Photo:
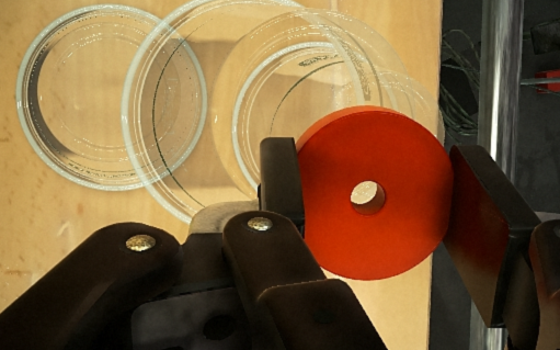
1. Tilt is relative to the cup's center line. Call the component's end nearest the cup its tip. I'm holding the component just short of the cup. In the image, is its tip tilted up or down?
Up
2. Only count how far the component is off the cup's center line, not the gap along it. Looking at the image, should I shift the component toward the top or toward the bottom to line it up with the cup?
Shift it toward the top of the image.
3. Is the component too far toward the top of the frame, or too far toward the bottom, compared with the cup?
Too far toward the bottom
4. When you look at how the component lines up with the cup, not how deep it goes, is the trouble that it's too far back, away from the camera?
Yes
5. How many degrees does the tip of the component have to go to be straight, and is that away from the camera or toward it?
7°, toward the camera
